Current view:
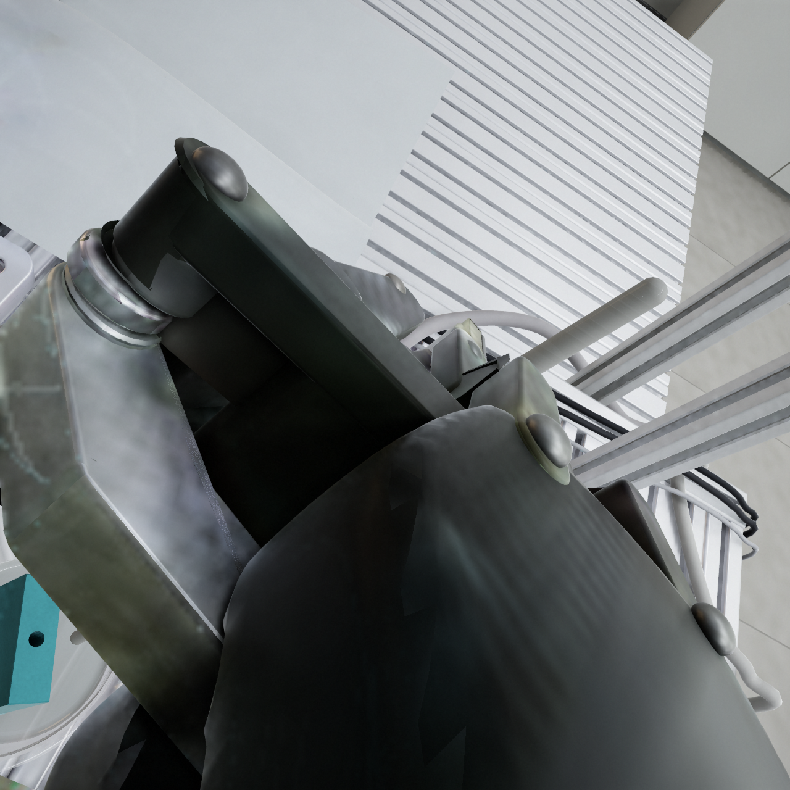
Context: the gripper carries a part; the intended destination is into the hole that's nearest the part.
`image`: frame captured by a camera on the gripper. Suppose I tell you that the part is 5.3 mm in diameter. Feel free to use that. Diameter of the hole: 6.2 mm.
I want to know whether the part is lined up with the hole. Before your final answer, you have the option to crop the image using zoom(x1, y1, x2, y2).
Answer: zoom(10, 600, 110, 700)
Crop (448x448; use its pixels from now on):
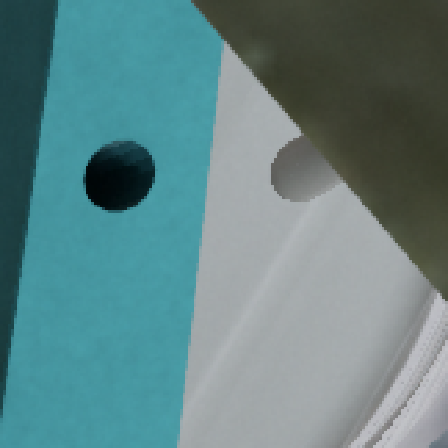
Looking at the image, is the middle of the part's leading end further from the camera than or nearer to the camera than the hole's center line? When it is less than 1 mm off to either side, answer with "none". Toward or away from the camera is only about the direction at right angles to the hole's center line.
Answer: further
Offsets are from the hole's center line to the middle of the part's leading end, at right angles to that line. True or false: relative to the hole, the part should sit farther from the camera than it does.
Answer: False
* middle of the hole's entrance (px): (119, 175)
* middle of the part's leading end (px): (291, 177)
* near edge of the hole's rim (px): (84, 188)
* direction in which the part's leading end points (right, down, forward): [-0.70, 0.47, 0.54]
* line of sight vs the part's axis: 25 degrees
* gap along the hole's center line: 22.8 mm
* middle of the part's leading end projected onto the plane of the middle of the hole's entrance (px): (170, 218)
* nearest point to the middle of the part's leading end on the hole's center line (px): (239, 131)
